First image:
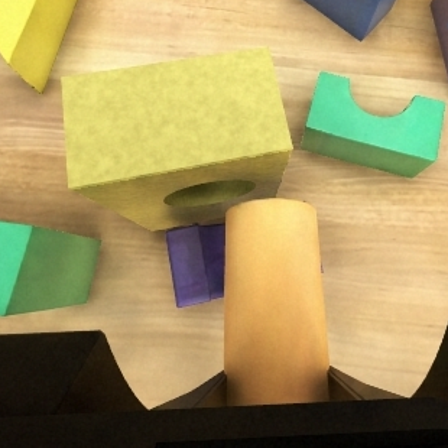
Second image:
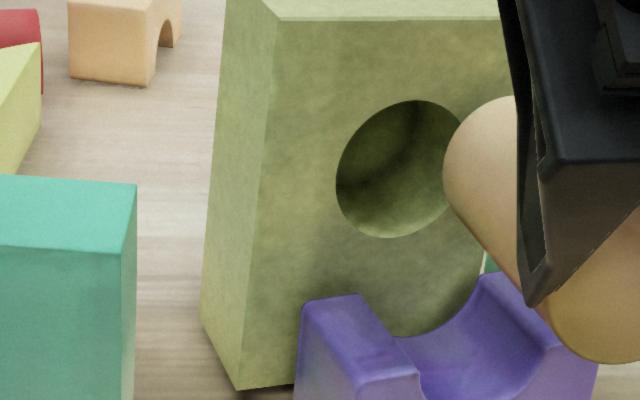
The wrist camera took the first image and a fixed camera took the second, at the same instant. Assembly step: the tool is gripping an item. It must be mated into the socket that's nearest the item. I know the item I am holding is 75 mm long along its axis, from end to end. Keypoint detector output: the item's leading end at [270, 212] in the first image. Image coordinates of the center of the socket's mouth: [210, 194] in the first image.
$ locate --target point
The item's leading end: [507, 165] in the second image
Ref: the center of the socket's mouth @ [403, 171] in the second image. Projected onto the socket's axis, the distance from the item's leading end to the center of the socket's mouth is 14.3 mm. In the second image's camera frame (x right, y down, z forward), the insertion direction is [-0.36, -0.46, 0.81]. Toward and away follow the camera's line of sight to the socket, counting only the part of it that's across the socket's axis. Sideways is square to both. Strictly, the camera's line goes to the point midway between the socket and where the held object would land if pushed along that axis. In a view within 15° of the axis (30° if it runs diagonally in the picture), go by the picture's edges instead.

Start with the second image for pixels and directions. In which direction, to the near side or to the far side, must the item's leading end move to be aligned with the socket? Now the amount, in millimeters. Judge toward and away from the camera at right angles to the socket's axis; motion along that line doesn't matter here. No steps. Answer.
13.6 mm to the near side
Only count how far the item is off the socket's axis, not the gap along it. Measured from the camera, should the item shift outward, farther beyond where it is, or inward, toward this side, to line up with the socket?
Inward
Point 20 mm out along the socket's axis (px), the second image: [434, 204]
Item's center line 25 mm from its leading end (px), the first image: [272, 272]
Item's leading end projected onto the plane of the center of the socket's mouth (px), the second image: [483, 143]
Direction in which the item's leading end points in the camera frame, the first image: [-0.03, -0.91, 0.41]
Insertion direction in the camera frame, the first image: [-0.21, -0.94, 0.28]
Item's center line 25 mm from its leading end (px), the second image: [541, 197]
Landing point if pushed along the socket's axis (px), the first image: [264, 180]
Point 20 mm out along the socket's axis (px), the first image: [218, 238]
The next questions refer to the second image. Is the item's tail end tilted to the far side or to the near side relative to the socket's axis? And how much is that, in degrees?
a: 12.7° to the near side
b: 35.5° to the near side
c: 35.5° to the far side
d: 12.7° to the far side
a
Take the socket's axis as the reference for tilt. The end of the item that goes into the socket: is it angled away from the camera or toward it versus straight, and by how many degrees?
Away from the camera, 12.7°
